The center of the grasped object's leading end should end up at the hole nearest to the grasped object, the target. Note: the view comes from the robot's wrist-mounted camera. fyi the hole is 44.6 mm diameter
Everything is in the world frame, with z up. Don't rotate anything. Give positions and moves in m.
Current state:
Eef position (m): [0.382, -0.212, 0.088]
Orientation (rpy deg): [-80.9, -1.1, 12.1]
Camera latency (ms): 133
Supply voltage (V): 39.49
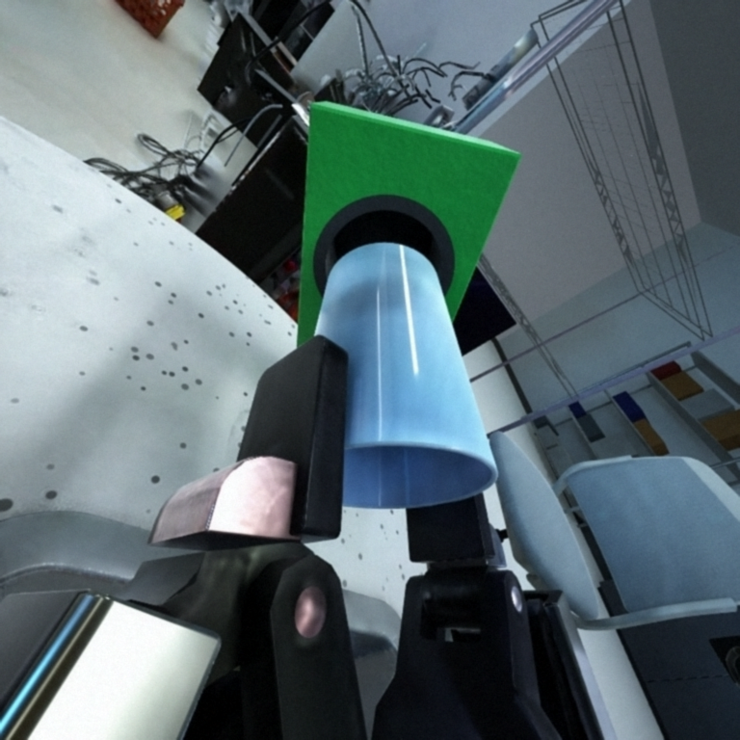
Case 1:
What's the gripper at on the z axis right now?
0.088 m

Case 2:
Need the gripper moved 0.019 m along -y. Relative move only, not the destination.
[0.000, -0.019, 0.000]
